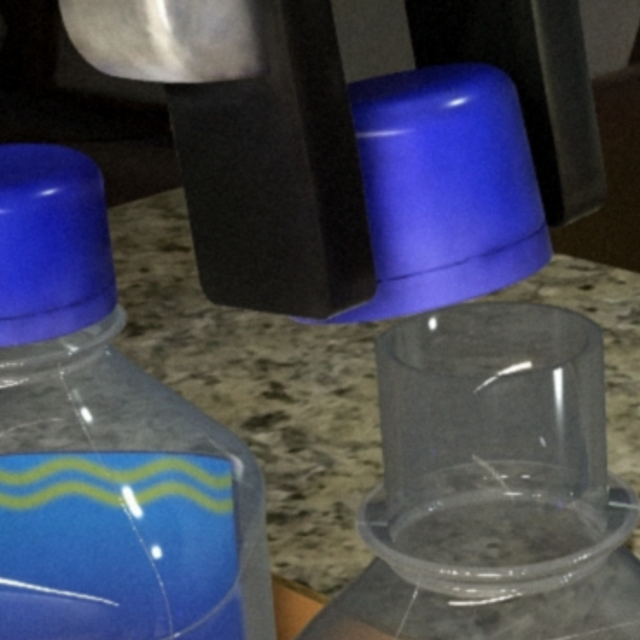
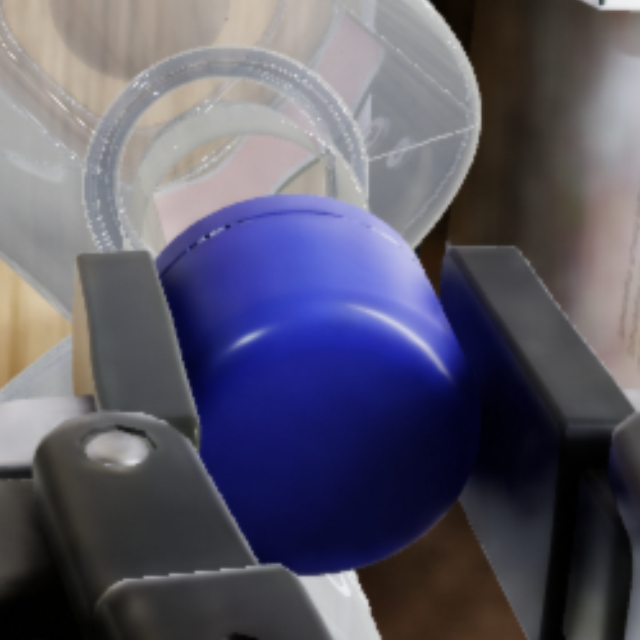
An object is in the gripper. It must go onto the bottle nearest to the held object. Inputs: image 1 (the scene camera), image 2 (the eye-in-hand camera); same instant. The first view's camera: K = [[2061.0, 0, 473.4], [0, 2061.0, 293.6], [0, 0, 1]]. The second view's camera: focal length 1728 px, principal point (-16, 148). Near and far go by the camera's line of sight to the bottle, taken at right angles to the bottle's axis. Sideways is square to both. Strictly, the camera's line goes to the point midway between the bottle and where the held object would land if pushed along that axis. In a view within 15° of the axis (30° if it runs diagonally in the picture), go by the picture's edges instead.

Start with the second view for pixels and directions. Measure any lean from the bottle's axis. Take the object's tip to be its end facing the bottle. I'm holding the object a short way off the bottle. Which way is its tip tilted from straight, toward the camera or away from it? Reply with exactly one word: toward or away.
toward

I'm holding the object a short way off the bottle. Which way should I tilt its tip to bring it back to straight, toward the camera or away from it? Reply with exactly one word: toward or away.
away

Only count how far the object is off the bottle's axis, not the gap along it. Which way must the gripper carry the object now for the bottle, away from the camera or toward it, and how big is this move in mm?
Toward the camera, 8.4 mm.

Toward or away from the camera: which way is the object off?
Away from the camera
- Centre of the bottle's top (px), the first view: (489, 339)
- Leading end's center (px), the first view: (419, 283)
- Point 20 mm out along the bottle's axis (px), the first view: (480, 164)
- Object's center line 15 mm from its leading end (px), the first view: (390, 152)
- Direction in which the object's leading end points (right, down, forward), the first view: [0.21, 0.96, 0.21]
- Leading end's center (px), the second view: (279, 329)
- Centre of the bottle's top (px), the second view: (247, 237)
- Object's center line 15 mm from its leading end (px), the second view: (306, 411)
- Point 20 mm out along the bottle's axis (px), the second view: (275, 298)
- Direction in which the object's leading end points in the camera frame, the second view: [-0.01, -0.41, 0.91]
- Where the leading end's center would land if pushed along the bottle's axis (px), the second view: (271, 311)
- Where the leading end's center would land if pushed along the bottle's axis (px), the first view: (421, 330)

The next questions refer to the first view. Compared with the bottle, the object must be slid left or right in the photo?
Right
